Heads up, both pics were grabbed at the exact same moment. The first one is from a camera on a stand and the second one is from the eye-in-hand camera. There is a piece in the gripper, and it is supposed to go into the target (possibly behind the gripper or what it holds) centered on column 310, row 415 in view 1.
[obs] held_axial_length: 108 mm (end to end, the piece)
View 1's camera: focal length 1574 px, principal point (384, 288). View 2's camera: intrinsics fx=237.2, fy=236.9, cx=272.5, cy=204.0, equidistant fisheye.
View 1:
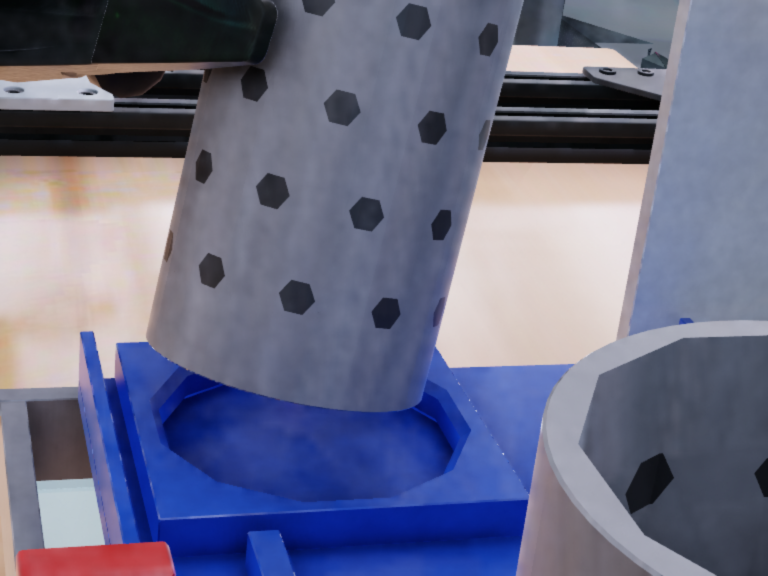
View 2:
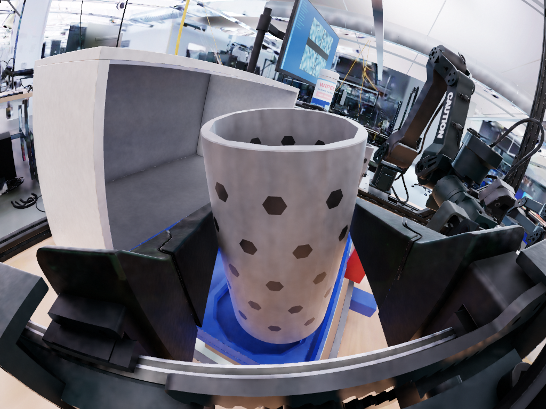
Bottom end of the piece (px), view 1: (284, 364)
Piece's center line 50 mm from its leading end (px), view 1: (341, 127)
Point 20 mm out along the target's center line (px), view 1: (319, 330)
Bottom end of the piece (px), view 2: (280, 302)
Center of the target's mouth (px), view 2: (263, 311)
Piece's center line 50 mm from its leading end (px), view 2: (281, 245)
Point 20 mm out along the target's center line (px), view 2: (271, 292)
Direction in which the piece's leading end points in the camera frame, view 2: [0.00, 0.83, 0.55]
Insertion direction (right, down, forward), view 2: [-0.25, 0.85, 0.46]
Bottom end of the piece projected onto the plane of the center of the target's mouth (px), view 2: (274, 314)
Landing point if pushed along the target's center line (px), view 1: (279, 421)
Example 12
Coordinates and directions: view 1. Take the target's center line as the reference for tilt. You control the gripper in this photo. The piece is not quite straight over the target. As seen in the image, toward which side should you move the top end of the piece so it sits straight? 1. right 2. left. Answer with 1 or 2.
2
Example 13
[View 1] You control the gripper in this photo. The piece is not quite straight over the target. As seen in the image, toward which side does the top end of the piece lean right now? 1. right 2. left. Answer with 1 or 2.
1
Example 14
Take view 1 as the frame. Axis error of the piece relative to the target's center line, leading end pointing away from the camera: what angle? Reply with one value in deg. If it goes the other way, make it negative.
-13.7
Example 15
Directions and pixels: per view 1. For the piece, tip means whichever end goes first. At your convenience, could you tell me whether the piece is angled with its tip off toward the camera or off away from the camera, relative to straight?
Toward
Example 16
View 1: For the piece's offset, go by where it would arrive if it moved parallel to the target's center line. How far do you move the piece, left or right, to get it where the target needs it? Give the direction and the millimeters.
6.3 mm right
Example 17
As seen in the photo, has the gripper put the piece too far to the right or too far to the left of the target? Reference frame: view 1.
It has put it too far to the left.
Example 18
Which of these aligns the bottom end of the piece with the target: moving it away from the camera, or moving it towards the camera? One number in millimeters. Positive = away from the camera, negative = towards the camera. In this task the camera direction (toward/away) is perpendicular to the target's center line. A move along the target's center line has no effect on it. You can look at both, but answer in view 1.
3.8
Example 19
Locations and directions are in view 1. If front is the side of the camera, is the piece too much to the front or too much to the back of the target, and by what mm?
Too much to the front, 3.8 mm.
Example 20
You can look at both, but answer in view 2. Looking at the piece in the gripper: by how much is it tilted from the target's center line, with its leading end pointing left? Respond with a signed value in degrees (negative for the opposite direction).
-12.2
